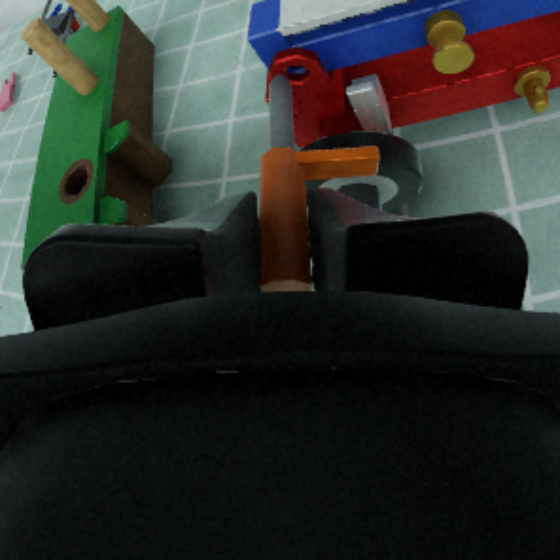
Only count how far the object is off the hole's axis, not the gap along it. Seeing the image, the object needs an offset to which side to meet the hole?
The right

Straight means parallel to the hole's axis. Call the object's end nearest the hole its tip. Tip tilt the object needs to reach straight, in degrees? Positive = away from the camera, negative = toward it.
-8°

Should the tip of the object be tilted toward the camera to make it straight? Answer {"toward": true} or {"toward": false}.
{"toward": true}

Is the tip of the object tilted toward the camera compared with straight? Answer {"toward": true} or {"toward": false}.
{"toward": false}

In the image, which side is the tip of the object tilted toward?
Left
